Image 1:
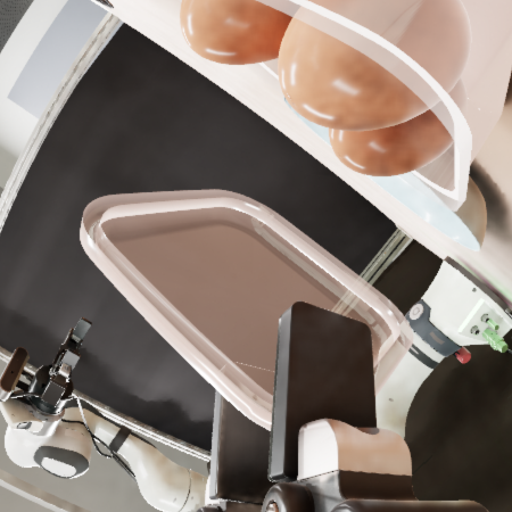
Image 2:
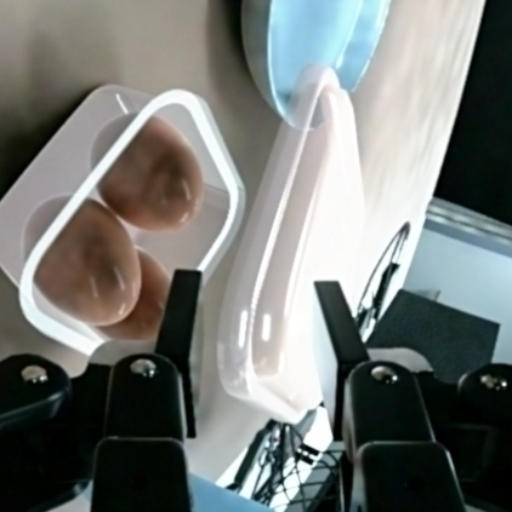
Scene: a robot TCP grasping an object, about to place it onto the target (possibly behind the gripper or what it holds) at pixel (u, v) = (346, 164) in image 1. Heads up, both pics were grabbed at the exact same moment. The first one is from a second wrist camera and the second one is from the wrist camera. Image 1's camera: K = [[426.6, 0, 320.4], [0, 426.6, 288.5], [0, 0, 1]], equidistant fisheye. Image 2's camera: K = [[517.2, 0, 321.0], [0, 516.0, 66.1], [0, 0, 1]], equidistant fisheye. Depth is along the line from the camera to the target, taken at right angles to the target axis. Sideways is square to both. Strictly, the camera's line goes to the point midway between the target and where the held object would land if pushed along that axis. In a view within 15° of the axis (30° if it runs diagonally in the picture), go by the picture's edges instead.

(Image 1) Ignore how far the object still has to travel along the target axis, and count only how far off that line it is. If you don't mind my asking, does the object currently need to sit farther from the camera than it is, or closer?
farther
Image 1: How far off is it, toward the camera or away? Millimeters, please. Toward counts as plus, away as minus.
+1.4 mm
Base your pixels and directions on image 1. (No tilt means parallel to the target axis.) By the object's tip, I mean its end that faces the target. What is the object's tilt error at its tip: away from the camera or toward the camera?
The tip is off by 13.3° toward the camera.
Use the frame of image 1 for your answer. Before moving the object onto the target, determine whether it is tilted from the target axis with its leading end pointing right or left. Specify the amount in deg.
left, 6.9°
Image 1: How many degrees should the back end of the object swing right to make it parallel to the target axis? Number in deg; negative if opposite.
-6.9
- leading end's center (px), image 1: (268, 273)
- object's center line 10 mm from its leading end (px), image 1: (255, 295)
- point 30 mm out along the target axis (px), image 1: (289, 236)
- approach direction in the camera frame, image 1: [0.61, -0.77, -0.18]
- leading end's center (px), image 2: (299, 259)
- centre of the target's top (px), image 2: (193, 208)
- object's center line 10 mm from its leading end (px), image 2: (329, 264)
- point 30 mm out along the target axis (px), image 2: (264, 243)
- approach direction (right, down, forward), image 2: [-0.89, -0.27, 0.38]
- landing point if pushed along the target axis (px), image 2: (190, 207)
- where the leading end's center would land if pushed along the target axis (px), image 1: (350, 167)
